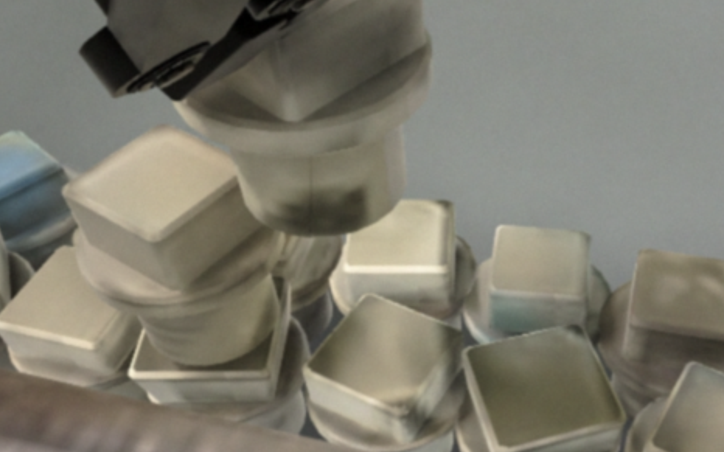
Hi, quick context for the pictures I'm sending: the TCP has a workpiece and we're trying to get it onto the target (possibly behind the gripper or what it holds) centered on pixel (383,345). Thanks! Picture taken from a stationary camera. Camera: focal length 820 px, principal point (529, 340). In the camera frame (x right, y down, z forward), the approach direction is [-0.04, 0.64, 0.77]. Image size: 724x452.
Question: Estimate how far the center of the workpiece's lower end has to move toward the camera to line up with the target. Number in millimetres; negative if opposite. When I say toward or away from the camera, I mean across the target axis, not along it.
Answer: -0.4
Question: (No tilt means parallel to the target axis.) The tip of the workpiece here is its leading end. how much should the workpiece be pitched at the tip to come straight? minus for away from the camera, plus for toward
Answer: +2°
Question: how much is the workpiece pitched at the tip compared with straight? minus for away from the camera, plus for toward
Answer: -2°
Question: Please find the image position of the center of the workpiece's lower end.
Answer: (326, 186)
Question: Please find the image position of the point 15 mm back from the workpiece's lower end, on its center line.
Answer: (306, 80)
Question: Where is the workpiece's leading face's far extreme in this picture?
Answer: (319, 137)
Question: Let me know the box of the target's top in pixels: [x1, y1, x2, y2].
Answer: [297, 286, 465, 411]
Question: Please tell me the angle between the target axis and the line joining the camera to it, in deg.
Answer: 40
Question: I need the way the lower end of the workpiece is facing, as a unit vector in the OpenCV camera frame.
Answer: [-0.05, 0.62, 0.78]
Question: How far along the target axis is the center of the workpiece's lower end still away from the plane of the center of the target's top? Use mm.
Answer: 31.9 mm
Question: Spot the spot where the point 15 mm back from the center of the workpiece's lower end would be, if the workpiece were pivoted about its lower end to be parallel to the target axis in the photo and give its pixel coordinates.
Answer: (305, 77)
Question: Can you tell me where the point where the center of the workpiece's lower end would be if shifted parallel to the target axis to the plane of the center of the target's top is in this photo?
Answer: (358, 351)
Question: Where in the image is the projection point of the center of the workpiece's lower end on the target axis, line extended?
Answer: (358, 180)
